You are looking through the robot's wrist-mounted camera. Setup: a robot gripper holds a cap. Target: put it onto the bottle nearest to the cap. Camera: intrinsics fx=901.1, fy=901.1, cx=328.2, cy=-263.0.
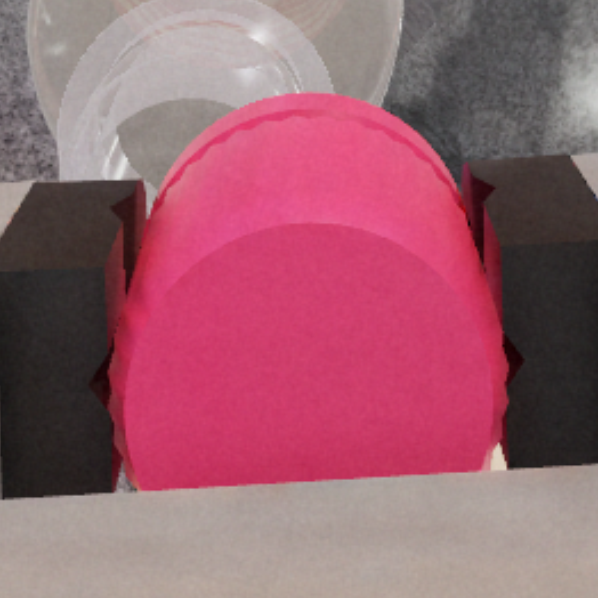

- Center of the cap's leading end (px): (308, 256)
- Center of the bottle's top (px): (187, 207)
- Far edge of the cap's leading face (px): (303, 420)
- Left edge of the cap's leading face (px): (143, 254)
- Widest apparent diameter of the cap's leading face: 331 px
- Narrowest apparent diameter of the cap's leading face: 323 px
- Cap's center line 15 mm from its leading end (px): (309, 366)
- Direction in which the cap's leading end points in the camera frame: [-0.03, 0.00, 1.00]
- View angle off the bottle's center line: 27°
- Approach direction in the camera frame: [-0.07, 0.01, 1.00]
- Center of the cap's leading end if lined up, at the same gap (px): (183, 233)
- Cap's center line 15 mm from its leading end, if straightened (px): (318, 365)
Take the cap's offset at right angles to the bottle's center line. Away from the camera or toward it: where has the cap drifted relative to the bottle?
Away from it
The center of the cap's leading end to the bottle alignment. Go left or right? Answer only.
Left
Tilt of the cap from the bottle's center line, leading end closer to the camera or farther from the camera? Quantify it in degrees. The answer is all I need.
0°
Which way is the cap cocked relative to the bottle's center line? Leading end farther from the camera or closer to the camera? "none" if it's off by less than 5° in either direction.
none
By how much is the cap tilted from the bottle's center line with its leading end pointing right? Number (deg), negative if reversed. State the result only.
3
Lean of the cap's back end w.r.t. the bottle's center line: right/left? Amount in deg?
Left, 3°
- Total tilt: 3°
